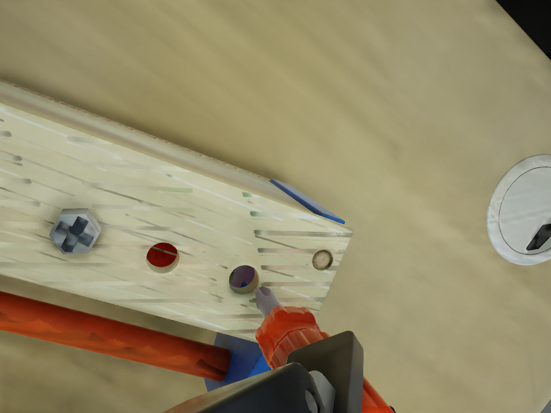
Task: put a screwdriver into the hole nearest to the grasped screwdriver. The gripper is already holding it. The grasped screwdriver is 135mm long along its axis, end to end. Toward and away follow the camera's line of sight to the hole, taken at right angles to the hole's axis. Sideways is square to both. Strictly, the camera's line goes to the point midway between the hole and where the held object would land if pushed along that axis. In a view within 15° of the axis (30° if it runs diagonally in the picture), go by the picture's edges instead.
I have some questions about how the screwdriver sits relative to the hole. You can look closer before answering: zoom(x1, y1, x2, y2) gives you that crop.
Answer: zoom(220, 240, 320, 340)
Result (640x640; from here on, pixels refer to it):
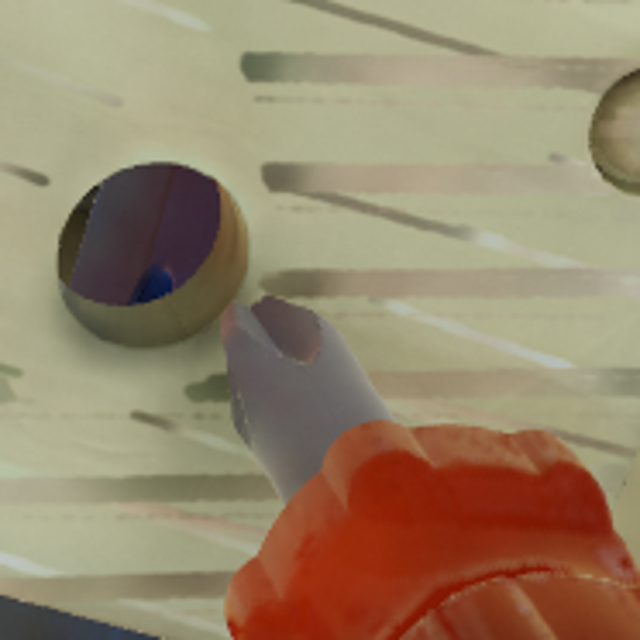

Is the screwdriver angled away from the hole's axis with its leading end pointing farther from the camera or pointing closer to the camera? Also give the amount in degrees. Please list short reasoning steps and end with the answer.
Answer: If it were straight, the screwdriver would be seen about 26° from end-on
It's seen about 21° from end-on
Its back end leans 26 - 21 = 5° closer to the camera, so its leading end points farther from the camera
So: farther, 5°

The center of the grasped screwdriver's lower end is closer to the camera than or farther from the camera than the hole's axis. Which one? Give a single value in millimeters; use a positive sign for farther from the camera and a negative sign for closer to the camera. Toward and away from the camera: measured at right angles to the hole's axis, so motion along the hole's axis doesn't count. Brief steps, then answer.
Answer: Leading end at (251, 324), hole at (153, 256)
Gap along the axis ≈ 2.8 mm
Pushed straight in, it lands at (243, 310)
Its miss has a component of 93.6 px farther from the camera
Scale that way ≈ 12.02 px/mm
Offset = 93.6 / 12.02 = 7.8 mm
So: 7.8

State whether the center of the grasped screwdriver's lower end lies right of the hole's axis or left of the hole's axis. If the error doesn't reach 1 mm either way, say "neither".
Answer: right

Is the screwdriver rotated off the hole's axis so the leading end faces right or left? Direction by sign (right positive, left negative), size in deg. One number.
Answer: 0

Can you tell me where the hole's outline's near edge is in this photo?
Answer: (105, 179)

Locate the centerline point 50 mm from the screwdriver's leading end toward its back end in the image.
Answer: (410, 574)

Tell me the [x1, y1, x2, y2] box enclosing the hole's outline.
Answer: [58, 163, 247, 348]

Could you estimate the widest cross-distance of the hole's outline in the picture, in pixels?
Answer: 195 px

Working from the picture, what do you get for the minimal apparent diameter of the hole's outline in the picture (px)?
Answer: 177 px

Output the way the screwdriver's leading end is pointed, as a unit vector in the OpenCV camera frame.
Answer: [-0.22, -0.16, 0.96]

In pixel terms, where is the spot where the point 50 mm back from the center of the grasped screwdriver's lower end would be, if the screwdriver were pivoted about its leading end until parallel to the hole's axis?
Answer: (440, 621)
